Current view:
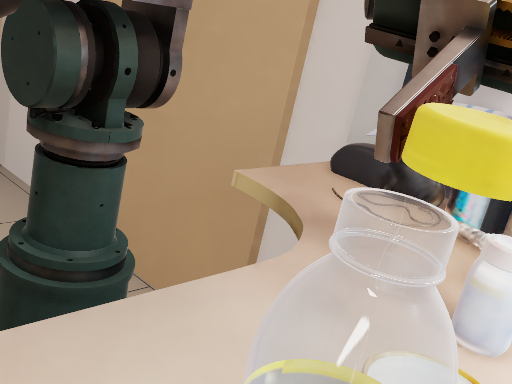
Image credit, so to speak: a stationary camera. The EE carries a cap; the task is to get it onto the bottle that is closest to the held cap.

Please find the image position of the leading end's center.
(467, 175)
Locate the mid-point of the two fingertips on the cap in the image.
(464, 165)
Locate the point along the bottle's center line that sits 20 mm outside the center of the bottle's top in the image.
(419, 149)
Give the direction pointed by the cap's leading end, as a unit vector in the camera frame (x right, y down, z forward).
[-0.21, 0.92, 0.32]
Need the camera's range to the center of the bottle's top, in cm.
20.7 cm
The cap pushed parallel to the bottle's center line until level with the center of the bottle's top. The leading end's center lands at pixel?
(450, 228)
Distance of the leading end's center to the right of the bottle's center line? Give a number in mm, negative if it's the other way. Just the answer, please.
16
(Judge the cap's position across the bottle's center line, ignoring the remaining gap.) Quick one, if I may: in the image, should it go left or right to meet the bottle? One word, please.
left
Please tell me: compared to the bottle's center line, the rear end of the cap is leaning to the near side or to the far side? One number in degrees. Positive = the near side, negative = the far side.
1
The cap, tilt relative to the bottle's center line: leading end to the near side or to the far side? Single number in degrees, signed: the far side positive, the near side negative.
1
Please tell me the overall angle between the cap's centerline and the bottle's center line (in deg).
1
